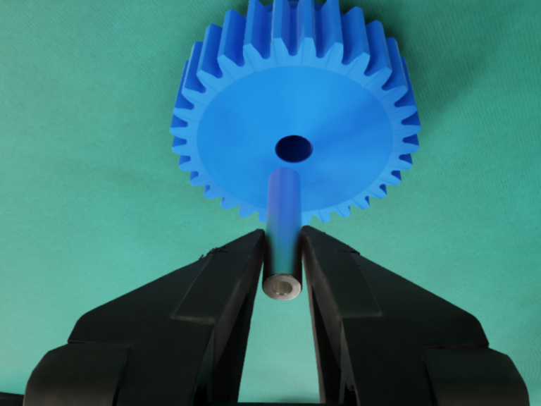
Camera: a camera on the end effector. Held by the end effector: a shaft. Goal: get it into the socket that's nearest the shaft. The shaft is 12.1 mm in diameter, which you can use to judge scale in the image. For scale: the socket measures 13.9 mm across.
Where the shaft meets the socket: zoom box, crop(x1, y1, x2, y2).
crop(220, 100, 440, 320)
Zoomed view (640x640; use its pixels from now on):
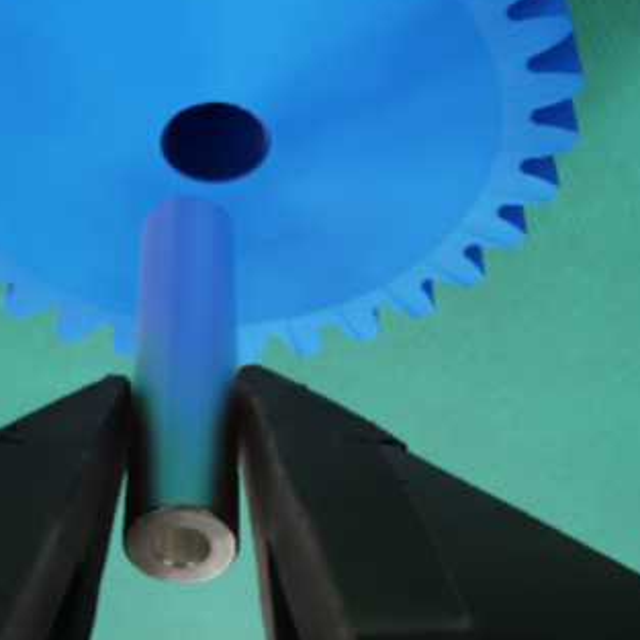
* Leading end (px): [188, 231]
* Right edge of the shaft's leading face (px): [235, 231]
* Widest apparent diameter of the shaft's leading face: 93 px
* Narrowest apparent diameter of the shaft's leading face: 74 px
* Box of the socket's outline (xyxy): [164, 105, 266, 180]
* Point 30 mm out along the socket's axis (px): [214, 311]
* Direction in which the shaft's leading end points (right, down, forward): [0.04, -0.64, 0.77]
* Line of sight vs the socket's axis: 43°
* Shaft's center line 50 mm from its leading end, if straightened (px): [181, 567]

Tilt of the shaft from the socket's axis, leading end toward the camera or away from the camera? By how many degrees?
Away, 9°

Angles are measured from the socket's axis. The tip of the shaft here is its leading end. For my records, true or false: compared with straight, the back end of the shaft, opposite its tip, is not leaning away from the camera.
True

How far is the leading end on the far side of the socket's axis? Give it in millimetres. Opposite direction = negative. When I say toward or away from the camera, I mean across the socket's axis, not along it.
+2
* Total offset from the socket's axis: 4 mm
